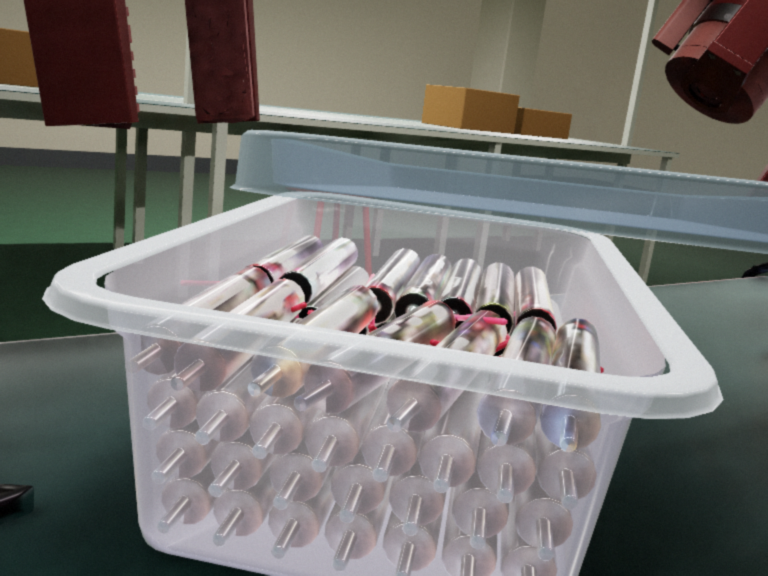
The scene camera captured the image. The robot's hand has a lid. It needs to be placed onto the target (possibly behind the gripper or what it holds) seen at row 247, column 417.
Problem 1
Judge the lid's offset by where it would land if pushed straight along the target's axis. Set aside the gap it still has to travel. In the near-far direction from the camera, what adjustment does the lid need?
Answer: Move it nearer the camera.

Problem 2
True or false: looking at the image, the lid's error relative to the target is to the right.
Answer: True

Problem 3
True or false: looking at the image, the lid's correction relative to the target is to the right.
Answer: False

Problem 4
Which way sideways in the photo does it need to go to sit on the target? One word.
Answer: left

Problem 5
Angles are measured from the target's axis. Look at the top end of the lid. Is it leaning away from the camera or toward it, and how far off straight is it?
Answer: Away from the camera, 6 degrees

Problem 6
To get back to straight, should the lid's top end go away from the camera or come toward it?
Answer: Toward
